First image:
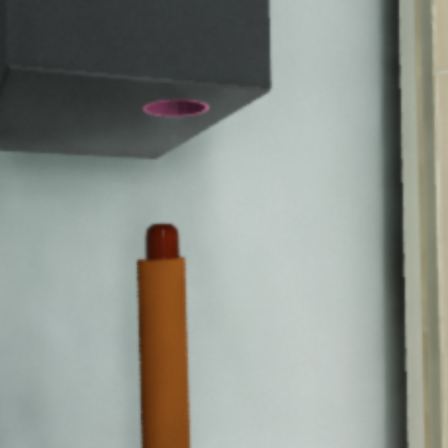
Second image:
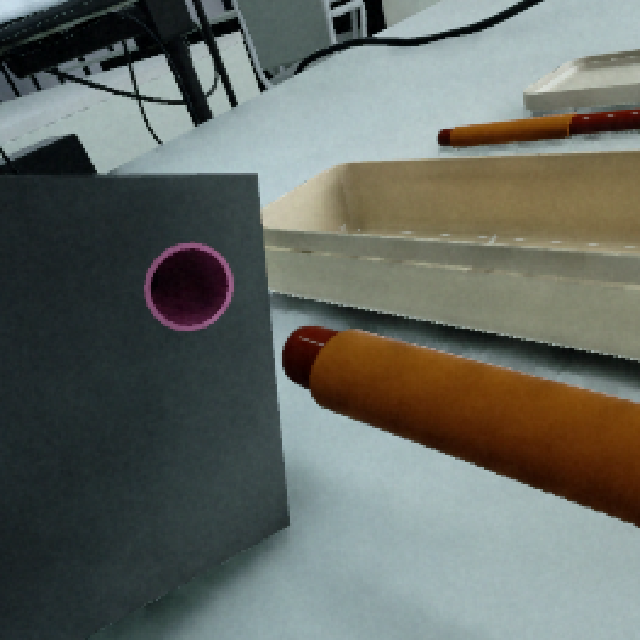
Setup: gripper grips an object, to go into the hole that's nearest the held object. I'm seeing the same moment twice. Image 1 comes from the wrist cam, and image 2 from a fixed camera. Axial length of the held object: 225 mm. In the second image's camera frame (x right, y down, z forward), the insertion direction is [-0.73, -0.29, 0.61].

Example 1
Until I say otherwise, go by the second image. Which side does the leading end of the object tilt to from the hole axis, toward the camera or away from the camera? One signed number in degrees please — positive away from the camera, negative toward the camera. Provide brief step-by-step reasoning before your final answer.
If it were straight, the object would be seen about 43° from end-on
It's seen about 45° from end-on
Its back end leans 45 - 43 = 2° away from the camera, so its leading end points toward the camera
Answer: -2
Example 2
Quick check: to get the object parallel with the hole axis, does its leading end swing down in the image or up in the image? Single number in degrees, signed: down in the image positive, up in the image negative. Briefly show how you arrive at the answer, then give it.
Leading end at [296, 352]
30 mm back along its center line: [539, 431]
If it were straight, that would be at [538, 416]
The difference has a component of 14.7 px down in the image
At about 12.14 px/mm, that's 14.7 / 12.14 = 1.2 mm
Its back end leans asin(1.2 / 30) = 2° that way, so its leading end points up in the image
Answer: 2
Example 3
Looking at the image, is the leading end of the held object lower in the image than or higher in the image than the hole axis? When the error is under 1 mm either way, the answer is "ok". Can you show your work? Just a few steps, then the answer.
Leading end at [296, 352], hole at [191, 287]
Gap along the axis ≈ 23.4 mm
Pushed straight in, it lands at [186, 322]
Its miss has a component of 35.5 px down in the image
Scale that way ≈ 7.3 px/mm
Offset = 35.5 / 7.3 = 4.9 mm
Answer: lower
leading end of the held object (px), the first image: [161, 223]
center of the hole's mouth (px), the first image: [175, 108]
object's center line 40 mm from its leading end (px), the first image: [164, 413]
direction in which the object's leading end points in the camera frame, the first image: [-0.02, -1.00, 0.00]
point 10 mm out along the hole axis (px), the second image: [234, 296]
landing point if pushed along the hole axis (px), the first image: [160, 114]
